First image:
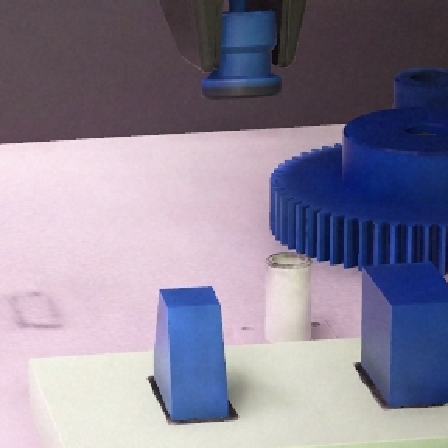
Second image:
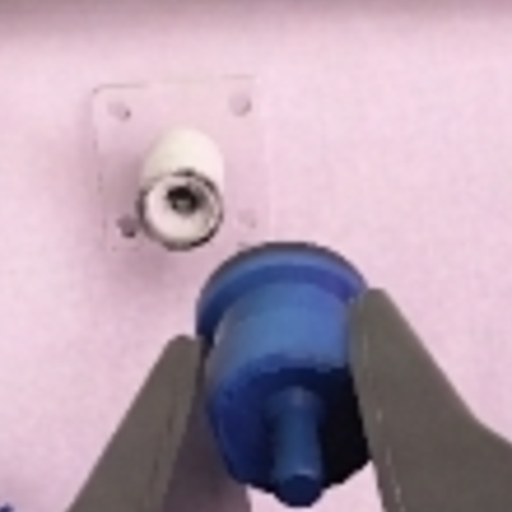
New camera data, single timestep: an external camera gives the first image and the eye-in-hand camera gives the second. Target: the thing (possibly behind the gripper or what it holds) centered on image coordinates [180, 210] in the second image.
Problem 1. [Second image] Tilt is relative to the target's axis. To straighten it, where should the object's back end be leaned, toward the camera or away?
It should be leaned toward the camera.
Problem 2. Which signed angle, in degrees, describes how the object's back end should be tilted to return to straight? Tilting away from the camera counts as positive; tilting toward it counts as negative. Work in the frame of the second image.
-13°
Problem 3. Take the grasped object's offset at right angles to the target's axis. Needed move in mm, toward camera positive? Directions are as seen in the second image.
-1.0 mm
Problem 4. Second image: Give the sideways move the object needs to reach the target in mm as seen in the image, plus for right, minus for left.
-8.8 mm
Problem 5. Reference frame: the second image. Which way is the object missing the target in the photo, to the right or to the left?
It's missing it to the right.
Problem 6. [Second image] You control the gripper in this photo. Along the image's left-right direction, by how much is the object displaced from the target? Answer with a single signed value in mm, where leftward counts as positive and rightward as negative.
-8.8 mm
